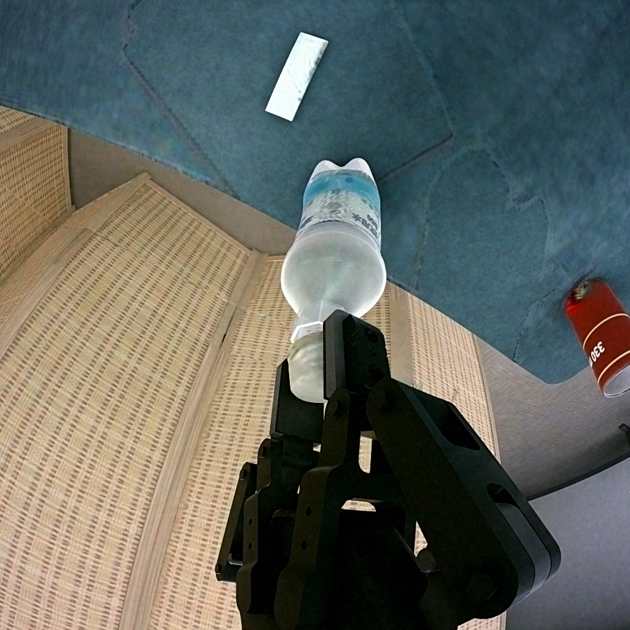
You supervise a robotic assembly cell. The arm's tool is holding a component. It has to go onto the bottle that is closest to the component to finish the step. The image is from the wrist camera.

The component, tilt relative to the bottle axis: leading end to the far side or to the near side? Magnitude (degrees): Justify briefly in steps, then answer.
Leading end at (324,352)
10 mm back along its center line: (326,373)
If it were straight, that would be at (321,371)
The difference has a component of 0.9 px to the far side
At about 1.37 px/mm, that's 0.9 / 1.37 = 0.7 mm
Its back end leans asin(0.7 / 10) = 4° that way, so its leading end points to the near side
=> near side, 4°
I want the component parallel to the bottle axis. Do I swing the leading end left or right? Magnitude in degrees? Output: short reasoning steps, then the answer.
Leading end at (324,352)
10 mm back along its center line: (326,373)
If it were straight, that would be at (321,371)
The difference has a component of 5.3 px right
At about 2.44 px/mm, that's 5.3 / 2.44 = 2.2 mm
Its back end leans asin(2.2 / 10) = 13° that way, so its leading end points left
=> right, 13°
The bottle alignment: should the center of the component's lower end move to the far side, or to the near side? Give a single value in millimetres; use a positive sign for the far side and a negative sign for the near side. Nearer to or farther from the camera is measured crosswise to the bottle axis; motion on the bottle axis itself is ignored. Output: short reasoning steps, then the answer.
Leading end at (324,352), bottle at (319,341)
Gap along the axis ≈ 5.1 mm
Pushed straight on, it lands at (325,343)
Its miss has a component of 1.2 px to the far side
Scale that way ≈ 1.45 px/mm
Offset = 1.2 / 1.45 = 0.8 mm
=> -0.8
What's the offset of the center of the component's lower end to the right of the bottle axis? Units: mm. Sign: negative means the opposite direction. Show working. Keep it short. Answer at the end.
Leading end at (324,352), bottle at (319,341)
Gap along the axis ≈ 5.1 mm
Pushed straight on, it lands at (325,343)
Its miss has a component of 5.7 px right
Scale that way ≈ 2.28 px/mm
Offset = 5.7 / 2.28 = 2.5 mm
=> 2.5
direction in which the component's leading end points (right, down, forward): [-0.10, -0.76, 0.64]
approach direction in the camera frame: [0.12, -0.71, 0.70]
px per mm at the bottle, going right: 2.3
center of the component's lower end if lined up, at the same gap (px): (318,350)
